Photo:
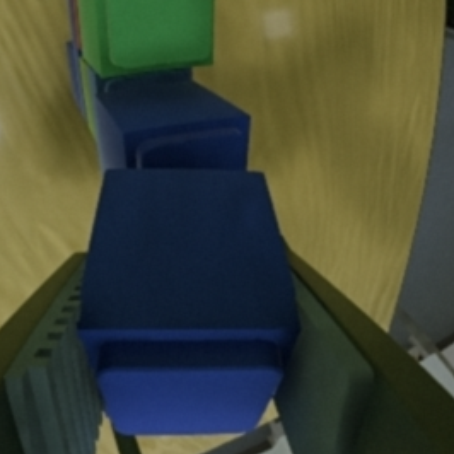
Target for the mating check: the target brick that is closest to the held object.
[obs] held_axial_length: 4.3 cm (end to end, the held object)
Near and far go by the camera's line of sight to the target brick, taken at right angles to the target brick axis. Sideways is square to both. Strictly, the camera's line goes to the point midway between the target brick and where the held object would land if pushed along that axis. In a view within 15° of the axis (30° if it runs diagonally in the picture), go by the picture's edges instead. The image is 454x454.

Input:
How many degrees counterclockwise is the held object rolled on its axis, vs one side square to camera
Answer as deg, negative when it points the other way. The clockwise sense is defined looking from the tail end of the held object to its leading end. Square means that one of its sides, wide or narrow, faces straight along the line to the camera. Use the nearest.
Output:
-3
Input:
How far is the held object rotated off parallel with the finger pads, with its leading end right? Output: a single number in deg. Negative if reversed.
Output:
0
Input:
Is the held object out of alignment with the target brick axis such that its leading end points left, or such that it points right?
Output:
right
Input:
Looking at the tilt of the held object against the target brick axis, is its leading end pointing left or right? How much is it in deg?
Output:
right, 20°
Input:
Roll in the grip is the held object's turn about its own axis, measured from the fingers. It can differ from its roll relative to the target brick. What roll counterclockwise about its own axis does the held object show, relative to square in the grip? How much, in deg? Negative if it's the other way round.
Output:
-1
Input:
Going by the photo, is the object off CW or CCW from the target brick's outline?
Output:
It's off 2° CW.
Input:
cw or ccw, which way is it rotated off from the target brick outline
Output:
cw
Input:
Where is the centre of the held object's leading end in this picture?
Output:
[182, 227]
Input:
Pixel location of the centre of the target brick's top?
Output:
[197, 189]
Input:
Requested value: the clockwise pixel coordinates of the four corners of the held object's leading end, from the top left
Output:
[104, 168], [264, 171], [242, 275], [118, 274]
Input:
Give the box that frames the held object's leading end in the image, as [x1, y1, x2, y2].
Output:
[104, 168, 264, 275]
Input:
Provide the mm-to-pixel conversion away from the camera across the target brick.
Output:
3.3
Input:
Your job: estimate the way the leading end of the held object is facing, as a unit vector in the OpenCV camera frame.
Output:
[-0.05, -0.82, 0.58]
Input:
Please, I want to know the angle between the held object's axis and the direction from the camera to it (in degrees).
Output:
41°
